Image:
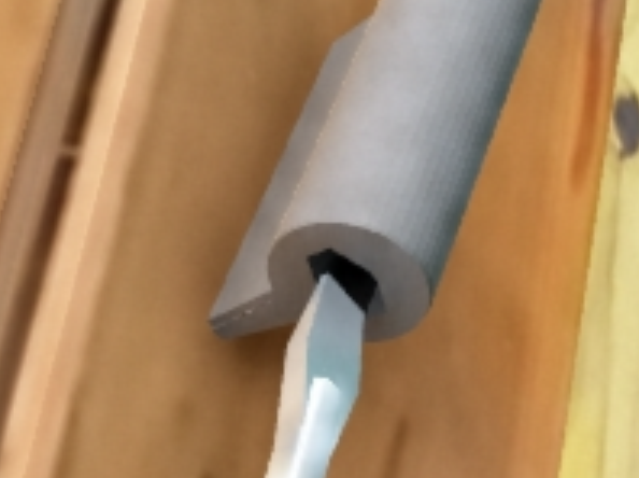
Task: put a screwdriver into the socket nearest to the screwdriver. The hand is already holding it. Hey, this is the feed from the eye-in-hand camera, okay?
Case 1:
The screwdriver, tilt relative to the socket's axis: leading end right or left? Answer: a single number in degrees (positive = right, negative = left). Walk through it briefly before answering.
Leading end at [342, 294]
20 mm back along its center line: [309, 421]
If it were straight, that would be at [289, 427]
The difference has a component of 16.7 px right
At about 9.23 px/mm, that's 16.7 / 9.23 = 1.8 mm
Its back end leans asin(1.8 / 20) = 5° that way, so its leading end points left
Final answer: -5

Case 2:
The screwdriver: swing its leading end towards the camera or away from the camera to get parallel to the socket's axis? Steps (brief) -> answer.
Leading end at [342, 294]
20 mm back along its center line: [309, 421]
If it were straight, that would be at [289, 427]
The difference has a component of 11.3 px towards the camera
At about 5.4 px/mm, that's 11.3 / 5.4 = 2.1 mm
Its back end leans asin(2.1 / 20) = 6° that way, so its leading end points away from the camera
Final answer: towards
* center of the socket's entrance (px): [346, 285]
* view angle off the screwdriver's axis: 44°
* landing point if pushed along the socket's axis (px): [348, 281]
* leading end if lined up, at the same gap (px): [341, 298]
